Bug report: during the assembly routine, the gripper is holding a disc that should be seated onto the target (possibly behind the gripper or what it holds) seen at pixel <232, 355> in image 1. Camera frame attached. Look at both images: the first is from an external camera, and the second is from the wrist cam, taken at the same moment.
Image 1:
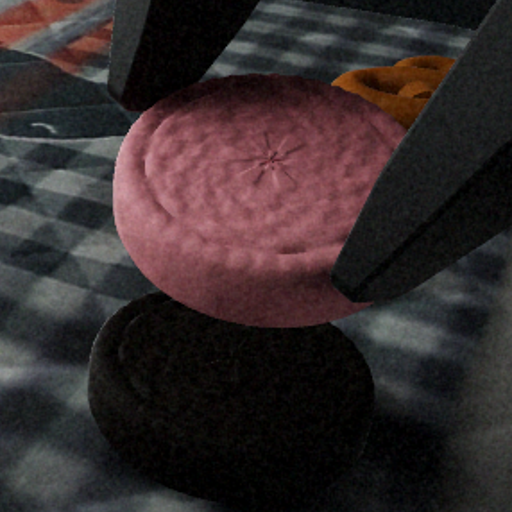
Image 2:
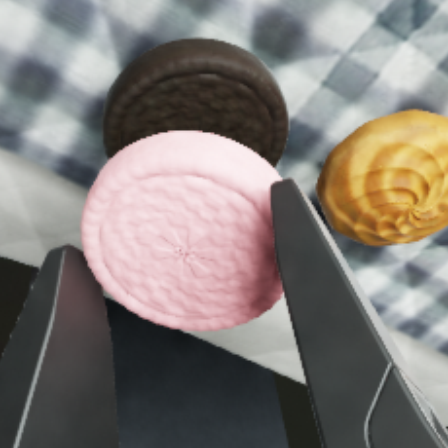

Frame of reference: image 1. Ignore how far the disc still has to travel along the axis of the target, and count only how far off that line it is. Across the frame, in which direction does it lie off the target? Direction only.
right

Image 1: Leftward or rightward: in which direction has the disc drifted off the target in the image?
Rightward

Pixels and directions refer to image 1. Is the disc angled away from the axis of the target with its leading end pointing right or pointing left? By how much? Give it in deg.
1° right

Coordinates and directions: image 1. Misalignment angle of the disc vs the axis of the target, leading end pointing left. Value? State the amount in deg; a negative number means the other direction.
-1

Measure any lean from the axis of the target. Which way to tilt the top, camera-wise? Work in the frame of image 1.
Away from the camera.

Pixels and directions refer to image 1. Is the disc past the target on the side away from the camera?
No

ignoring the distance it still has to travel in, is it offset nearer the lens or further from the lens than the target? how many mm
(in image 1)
nearer the lens, 3 mm
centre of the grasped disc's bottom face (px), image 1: [262, 217]
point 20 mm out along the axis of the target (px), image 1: [251, 239]
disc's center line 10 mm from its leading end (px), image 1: [271, 160]
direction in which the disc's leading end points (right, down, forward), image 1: [0.07, 0.70, 0.71]
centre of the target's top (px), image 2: [197, 142]
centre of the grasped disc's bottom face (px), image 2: [193, 220]
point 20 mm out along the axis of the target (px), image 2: [206, 201]
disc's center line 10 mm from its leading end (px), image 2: [184, 253]
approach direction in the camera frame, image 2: [-0.06, -0.60, 0.80]
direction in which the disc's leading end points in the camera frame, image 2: [0.18, -0.49, 0.85]
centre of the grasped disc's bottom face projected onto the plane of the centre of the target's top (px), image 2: [183, 142]
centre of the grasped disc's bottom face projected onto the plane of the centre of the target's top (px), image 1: [237, 367]
